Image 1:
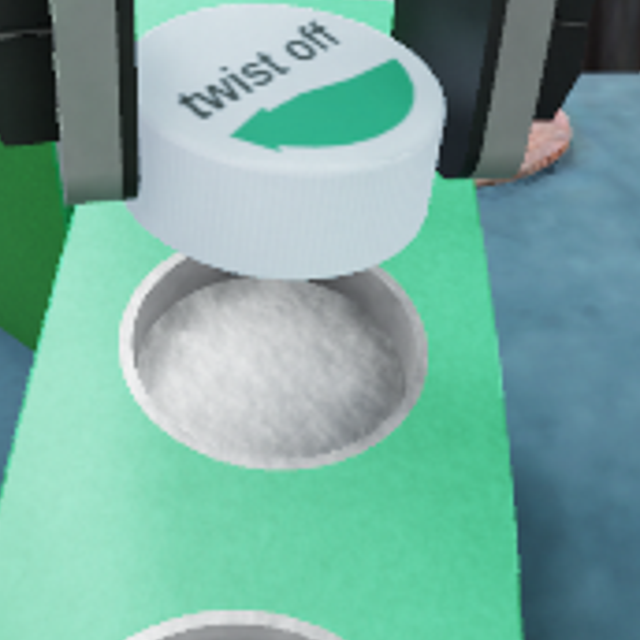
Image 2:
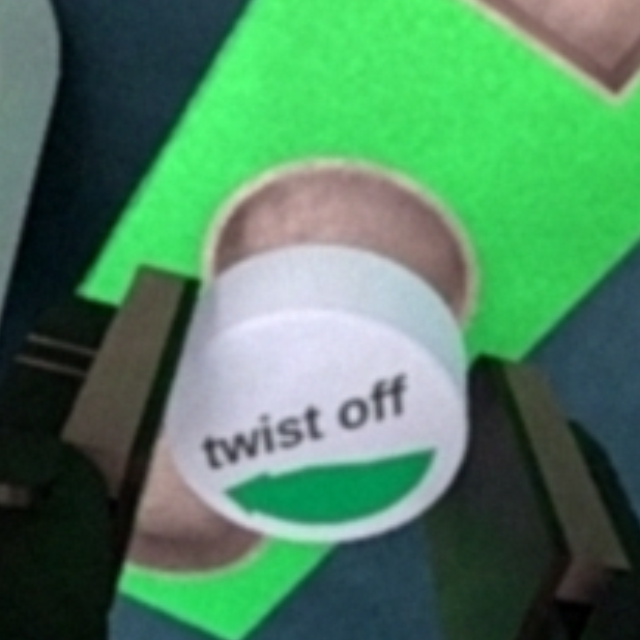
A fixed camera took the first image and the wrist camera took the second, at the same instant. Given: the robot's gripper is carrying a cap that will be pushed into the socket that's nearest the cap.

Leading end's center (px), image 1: (273, 174)
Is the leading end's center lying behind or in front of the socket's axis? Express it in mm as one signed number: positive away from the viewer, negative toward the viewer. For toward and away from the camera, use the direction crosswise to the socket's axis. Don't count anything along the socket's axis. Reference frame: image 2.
-3.6
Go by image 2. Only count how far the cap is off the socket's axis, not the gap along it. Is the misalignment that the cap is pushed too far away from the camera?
No
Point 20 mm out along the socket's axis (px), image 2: (320, 376)
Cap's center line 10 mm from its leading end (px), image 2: (317, 424)
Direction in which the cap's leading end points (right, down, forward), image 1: [-0.02, 0.65, 0.76]
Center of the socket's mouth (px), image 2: (339, 282)
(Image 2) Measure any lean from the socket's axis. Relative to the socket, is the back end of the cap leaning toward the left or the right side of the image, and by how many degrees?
Toward the right side, 4 degrees
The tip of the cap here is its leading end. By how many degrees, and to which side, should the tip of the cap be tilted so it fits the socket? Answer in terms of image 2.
4° to the right
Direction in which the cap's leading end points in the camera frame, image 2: [0.00, -0.55, 0.83]
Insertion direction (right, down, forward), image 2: [0.09, -0.58, 0.81]
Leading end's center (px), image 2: (321, 367)
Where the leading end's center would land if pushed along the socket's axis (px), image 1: (263, 315)
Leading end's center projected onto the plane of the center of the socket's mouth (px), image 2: (342, 260)
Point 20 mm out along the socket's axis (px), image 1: (285, 214)
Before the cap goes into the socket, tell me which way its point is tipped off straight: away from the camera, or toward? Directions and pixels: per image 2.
Away
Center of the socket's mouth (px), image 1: (274, 337)
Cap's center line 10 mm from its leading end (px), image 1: (283, 93)
